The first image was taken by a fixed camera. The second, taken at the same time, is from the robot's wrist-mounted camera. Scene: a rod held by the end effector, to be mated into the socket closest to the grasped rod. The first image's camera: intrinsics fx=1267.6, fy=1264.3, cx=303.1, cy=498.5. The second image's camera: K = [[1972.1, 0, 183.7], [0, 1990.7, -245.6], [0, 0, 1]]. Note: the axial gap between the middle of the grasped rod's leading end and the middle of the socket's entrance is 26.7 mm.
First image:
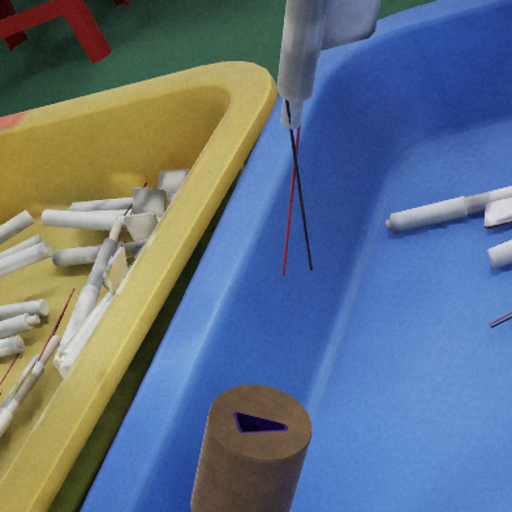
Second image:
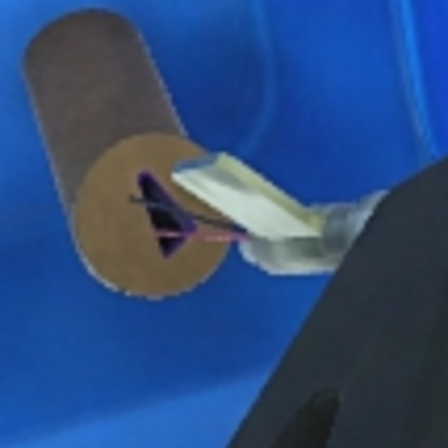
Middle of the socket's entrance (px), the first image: [260, 421]
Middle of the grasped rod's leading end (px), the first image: [297, 273]
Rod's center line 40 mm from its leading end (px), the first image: [332, 40]
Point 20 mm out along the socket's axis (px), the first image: [285, 323]
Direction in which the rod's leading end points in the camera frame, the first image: [-0.10, 0.50, 0.86]
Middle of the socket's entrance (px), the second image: [155, 214]
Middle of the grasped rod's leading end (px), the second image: [142, 216]
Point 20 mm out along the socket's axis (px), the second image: [168, 206]
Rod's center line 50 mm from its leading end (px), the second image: [350, 181]
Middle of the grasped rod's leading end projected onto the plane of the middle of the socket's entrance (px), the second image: [127, 224]
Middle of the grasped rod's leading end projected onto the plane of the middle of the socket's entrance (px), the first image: [263, 407]

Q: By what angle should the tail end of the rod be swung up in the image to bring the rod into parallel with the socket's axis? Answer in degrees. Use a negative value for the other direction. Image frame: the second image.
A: -1

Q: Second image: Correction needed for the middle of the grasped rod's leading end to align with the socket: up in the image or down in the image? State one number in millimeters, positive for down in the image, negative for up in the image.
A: -1.0

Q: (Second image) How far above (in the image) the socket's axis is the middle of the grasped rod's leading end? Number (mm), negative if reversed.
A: -1.0

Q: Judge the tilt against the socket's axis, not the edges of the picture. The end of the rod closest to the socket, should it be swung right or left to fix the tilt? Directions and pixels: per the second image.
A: It should be swung right.

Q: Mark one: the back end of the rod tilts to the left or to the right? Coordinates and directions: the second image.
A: right
